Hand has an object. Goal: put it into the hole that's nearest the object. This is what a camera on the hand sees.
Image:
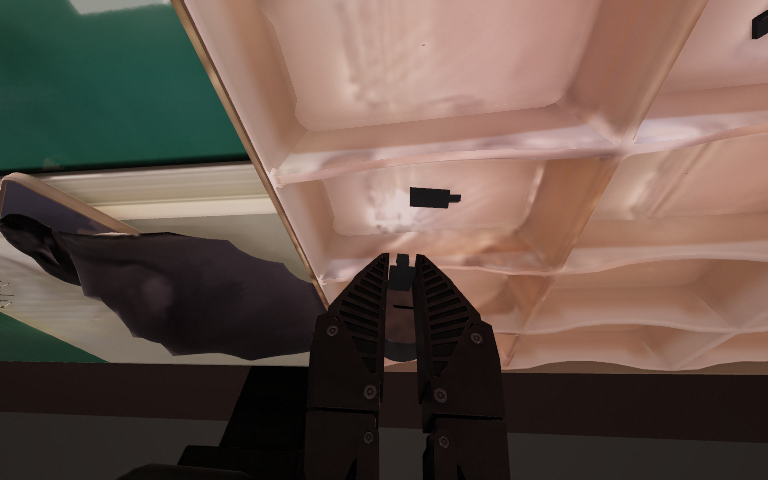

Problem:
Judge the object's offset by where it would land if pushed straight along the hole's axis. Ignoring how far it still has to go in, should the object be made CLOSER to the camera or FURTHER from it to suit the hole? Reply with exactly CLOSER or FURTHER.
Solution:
FURTHER
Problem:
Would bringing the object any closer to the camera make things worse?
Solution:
Yes
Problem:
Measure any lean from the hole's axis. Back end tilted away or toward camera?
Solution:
toward
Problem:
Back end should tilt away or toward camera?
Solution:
away
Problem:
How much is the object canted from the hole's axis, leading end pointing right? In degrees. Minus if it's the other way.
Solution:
-1
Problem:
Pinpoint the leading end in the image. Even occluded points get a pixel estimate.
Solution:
(398, 290)
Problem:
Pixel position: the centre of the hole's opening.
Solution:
(403, 307)
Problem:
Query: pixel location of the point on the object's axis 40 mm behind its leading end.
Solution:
(404, 257)
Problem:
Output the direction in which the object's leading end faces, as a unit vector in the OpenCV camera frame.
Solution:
[-0.03, 0.59, 0.81]
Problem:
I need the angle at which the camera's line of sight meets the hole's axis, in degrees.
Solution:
32°
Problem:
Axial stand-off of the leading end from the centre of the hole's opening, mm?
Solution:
24.4 mm
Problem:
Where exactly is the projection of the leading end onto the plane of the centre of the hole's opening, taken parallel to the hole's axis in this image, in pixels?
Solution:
(395, 311)
